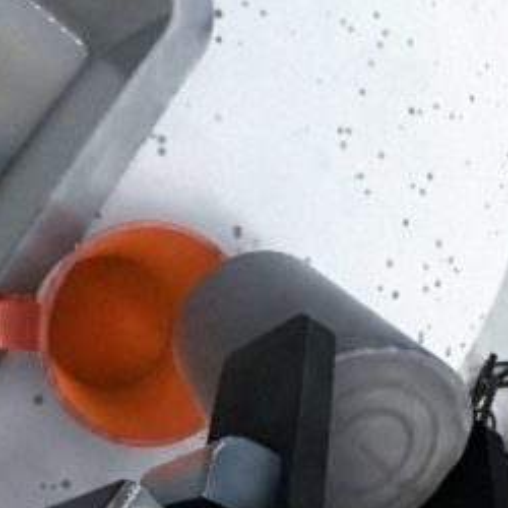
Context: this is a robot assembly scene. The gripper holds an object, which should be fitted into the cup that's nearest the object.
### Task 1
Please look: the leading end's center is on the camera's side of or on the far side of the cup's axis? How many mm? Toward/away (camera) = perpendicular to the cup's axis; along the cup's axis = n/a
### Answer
Far side, 20.7 mm

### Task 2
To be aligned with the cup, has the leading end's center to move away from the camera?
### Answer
No

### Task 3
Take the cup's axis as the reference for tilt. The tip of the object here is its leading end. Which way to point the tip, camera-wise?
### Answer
Toward the camera.

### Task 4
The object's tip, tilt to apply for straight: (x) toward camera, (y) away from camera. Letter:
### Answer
x

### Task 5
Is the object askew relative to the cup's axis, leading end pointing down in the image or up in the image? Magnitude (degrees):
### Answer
Up, 18°

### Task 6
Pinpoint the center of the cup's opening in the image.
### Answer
(153, 335)

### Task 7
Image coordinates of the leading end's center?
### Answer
(256, 332)

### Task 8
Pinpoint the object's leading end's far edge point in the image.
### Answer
(330, 350)

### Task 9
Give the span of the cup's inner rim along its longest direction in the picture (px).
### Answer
212 px

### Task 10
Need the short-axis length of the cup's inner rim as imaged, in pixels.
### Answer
198 px

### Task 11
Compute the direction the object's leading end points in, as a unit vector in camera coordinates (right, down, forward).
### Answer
[-0.38, -0.11, 0.92]

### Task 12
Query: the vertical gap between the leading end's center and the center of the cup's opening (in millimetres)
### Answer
13.8 mm

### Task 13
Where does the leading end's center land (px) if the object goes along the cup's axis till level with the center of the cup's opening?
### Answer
(230, 328)

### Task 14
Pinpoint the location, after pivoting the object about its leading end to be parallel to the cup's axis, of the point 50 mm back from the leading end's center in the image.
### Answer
(388, 354)

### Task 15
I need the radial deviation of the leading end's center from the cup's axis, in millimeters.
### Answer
21.7 mm
